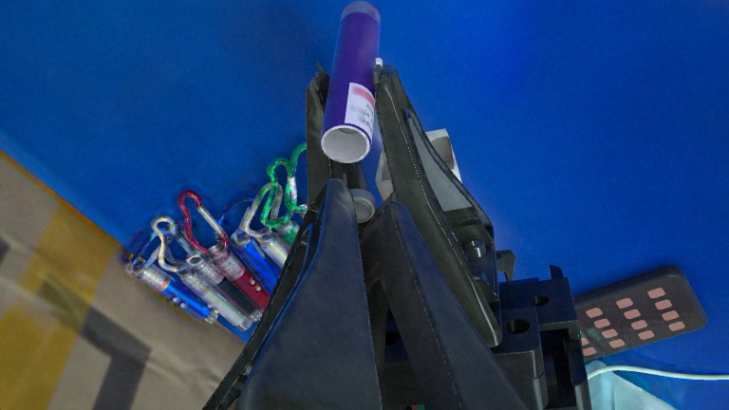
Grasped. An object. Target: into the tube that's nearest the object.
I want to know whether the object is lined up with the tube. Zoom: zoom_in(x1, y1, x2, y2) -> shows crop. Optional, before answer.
zoom_in(280, 90, 430, 240)
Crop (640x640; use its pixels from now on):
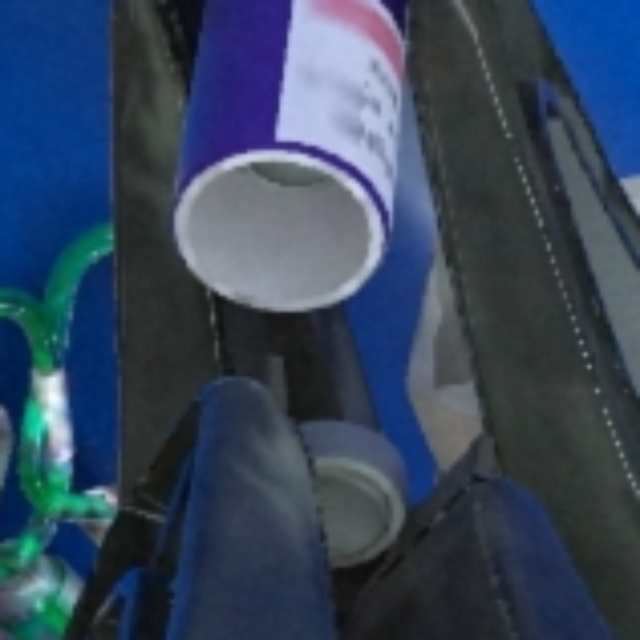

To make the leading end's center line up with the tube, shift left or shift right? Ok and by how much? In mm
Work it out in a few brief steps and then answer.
Leading end at [327, 476], tube at [279, 231]
Gap along the axis ≈ 16.7 mm
Pushed straight in, it lands at [343, 276]
Its miss has a component of 67.7 px right
Scale that way ≈ 17.05 px/mm
Offset = 67.7 / 17.05 = 4.0 mm
So: left, 4.0 mm

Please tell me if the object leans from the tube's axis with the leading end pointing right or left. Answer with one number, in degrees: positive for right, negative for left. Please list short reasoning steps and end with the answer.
Leading end at [327, 476]
10 mm back along its center line: [328, 605]
If it were straight, that would be at [317, 611]
The difference has a component of 10.3 px right
At about 19.13 px/mm, that's 10.3 / 19.13 = 0.5 mm
Its tail end leans asin(0.5 / 10) = 3° that way, so its leading end points left
So: -3

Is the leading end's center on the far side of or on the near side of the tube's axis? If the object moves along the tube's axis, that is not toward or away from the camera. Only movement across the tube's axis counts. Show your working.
Leading end at [327, 476], tube at [279, 231]
Gap along the axis ≈ 16.7 mm
Pushed straight in, it lands at [343, 276]
Its miss has a component of 38.7 px to the far side
Scale that way ≈ 13.0 px/mm
Offset = 38.7 / 13.0 = 3.0 mm
So: far side

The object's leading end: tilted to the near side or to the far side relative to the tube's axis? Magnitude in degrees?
far side, 3 degrees

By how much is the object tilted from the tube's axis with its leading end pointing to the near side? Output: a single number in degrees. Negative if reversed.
-3

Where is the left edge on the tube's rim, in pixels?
[186, 223]

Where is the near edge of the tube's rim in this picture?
[284, 158]

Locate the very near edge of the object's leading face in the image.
[333, 416]

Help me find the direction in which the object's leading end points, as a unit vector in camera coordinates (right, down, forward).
[-0.01, -0.68, 0.74]
